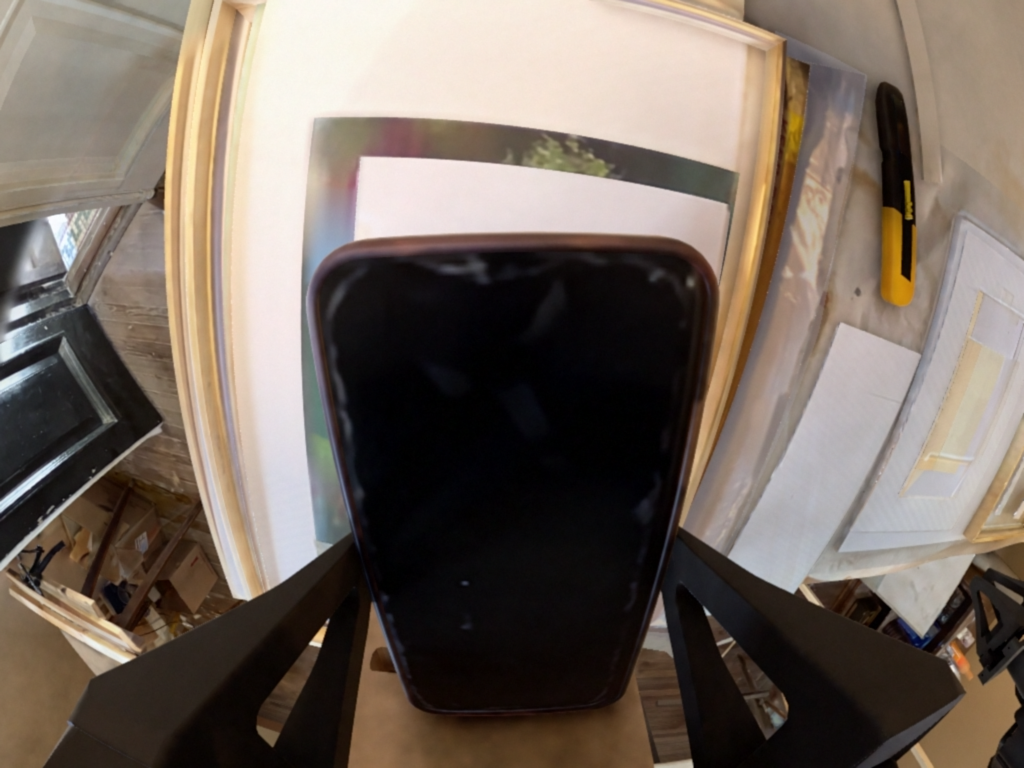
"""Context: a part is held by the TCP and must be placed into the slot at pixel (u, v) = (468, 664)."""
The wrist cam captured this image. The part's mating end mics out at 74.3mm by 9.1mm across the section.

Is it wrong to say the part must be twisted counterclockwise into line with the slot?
Yes
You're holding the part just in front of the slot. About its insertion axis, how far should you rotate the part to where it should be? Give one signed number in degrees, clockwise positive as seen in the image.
+2°
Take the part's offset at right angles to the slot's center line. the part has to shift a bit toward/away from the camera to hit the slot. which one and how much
away, 21.9 mm
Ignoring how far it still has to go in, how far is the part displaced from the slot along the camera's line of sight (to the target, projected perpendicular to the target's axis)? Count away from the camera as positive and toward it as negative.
-21.9 mm
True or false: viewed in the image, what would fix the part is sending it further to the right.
False
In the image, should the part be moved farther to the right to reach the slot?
No
